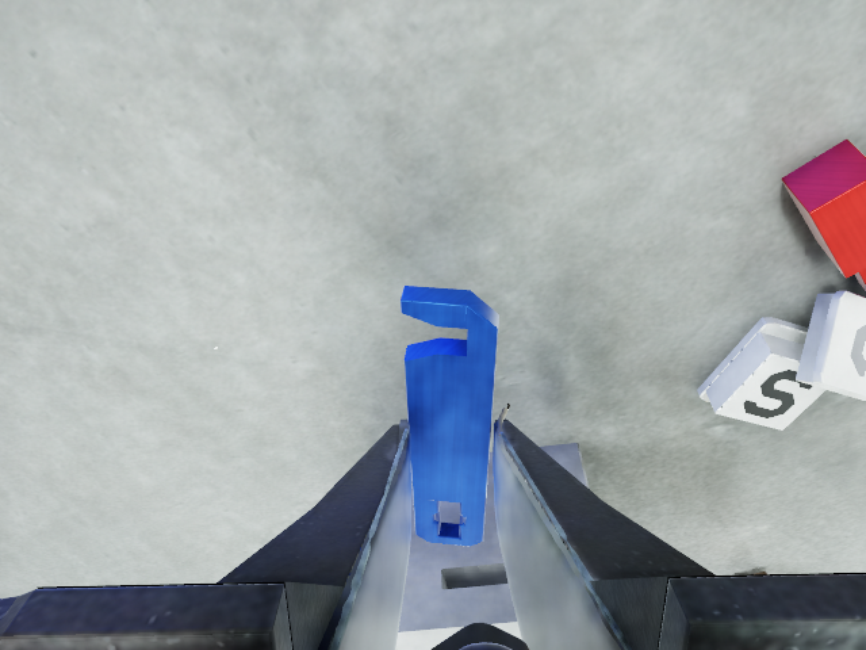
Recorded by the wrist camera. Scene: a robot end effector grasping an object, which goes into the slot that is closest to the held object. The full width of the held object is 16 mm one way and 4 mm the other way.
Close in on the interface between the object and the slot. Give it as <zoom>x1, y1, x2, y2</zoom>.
<zoom>260, 310, 580, 630</zoom>
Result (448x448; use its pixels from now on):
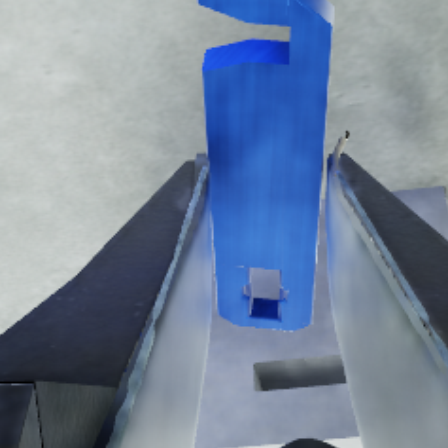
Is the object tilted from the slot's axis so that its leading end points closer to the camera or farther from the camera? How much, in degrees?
3° farther
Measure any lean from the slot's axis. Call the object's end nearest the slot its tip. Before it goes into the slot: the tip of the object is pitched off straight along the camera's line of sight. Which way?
Away from the lens
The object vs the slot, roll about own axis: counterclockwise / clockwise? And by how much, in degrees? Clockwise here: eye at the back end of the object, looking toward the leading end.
9° clockwise
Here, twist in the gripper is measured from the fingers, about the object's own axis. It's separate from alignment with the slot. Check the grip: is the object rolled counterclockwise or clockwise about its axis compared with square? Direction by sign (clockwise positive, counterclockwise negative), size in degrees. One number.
8
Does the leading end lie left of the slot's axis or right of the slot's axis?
left
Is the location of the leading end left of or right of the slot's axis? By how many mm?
4.3 mm left
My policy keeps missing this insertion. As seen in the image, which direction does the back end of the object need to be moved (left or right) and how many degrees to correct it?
Left, 7 degrees
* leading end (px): x=265, y=318
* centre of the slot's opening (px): x=301, y=372
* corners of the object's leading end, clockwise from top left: x=229, y=304, x=304, y=311, x=302, y=333, x=226, y=325
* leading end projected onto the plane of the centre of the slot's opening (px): x=278, y=374
